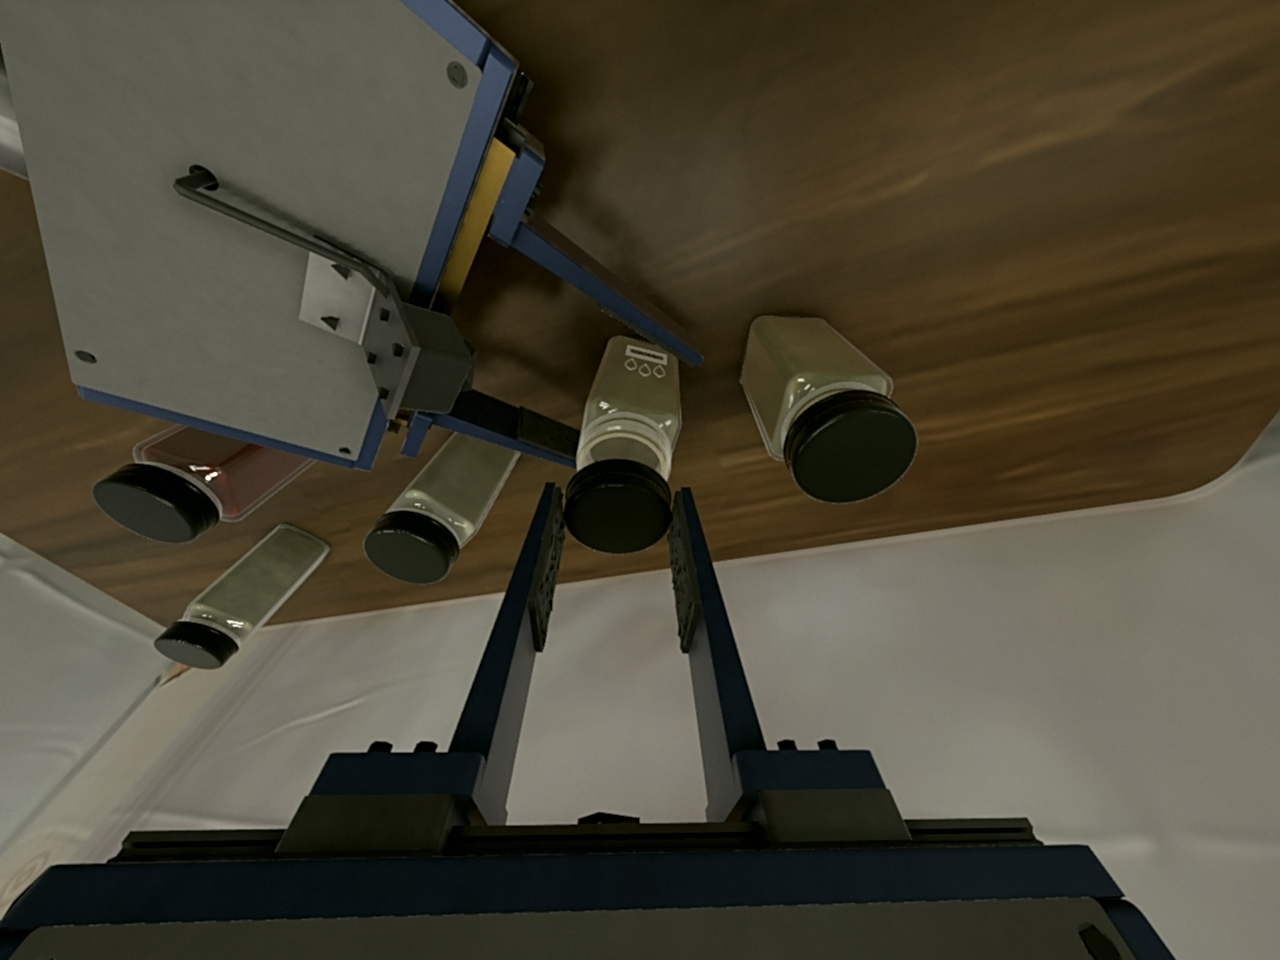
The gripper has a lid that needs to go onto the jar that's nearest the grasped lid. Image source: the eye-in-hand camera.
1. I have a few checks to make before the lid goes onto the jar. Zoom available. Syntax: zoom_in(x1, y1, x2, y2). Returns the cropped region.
zoom_in(530, 430, 700, 600)
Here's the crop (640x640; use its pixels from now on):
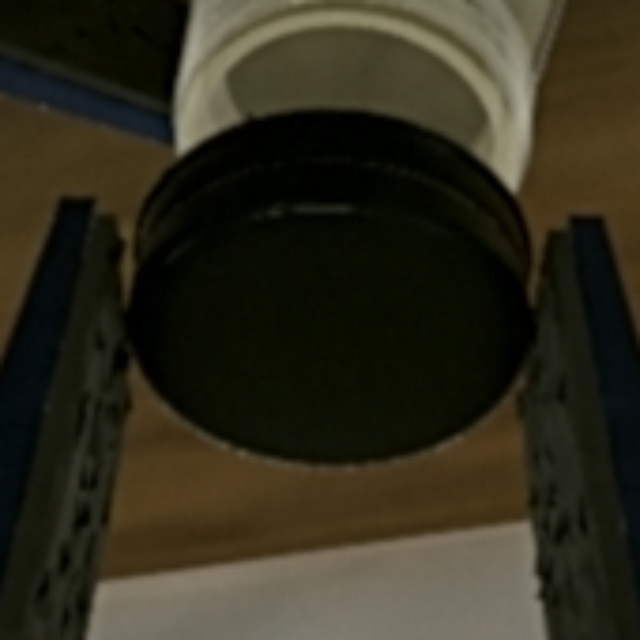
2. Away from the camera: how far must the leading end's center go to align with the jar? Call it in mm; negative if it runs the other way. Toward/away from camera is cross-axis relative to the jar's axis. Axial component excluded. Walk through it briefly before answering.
Leading end at [333, 258], jar at [347, 158]
Gap along the axis ≈ 5.4 mm
Pushed straight on, it lands at [338, 226]
Its miss has a component of 68.0 px away from the camera
Scale that way ≈ 7.52 px/mm
Offset = 68.0 / 7.52 = 9.0 mm
Answer: -9.0
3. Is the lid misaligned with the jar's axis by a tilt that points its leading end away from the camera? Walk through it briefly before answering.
Leading end at [333, 258]
10 mm back along its center line: [330, 329]
If it were straight, that would be at [323, 322]
The difference has a component of 6.1 px away from the camera
At about 7.45 px/mm, that's 6.1 / 7.45 = 0.8 mm
Its rear end leans asin(0.8 / 10) = 5° that way, so its leading end points toward the camera
Answer: no
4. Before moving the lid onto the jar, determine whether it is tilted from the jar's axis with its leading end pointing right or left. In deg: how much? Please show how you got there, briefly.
Leading end at [333, 258]
10 mm back along its center line: [330, 329]
If it were straight, that would be at [323, 322]
The difference has a component of 7.4 px right
At about 10.1 px/mm, that's 7.4 / 10.1 = 0.7 mm
Its rear end leans asin(0.7 / 10) = 4° that way, so its leading end points left
Answer: left, 4°
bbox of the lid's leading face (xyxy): [134, 104, 532, 386]
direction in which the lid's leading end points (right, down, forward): [0.00, -0.67, 0.74]
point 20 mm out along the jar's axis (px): [327, 285]
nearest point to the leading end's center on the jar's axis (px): [342, 190]
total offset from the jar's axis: 9.0 mm
